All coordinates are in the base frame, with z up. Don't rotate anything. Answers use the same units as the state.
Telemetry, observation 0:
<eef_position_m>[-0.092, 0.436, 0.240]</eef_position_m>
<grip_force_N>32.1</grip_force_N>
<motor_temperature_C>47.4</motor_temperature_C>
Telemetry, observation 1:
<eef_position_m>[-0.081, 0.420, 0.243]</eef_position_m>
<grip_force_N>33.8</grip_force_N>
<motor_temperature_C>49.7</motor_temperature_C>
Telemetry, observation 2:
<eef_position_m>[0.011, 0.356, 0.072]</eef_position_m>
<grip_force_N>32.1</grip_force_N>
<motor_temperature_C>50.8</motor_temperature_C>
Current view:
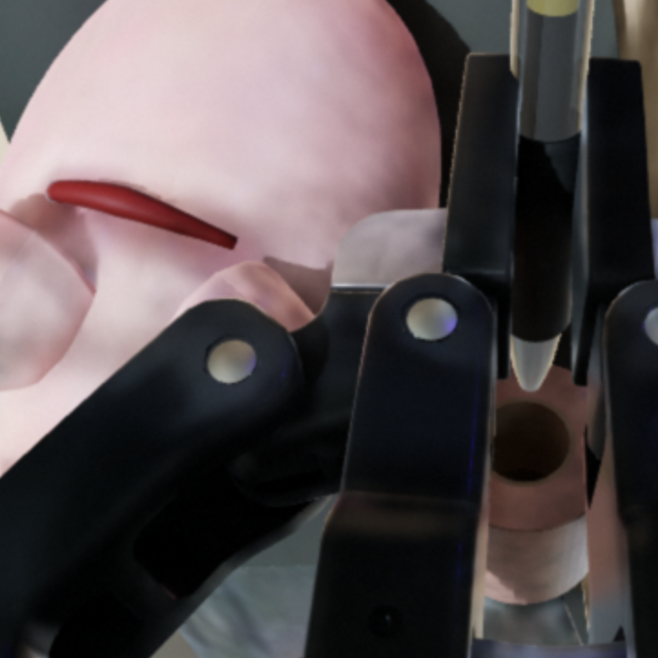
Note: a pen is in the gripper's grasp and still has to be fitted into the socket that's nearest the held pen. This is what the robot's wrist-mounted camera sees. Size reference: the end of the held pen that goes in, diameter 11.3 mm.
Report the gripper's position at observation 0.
[-0.092, 0.436, 0.240]

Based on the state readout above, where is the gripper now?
[0.011, 0.356, 0.072]

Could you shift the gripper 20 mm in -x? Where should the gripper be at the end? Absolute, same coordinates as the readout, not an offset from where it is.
[-0.009, 0.356, 0.072]

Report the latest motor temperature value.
50.8 C
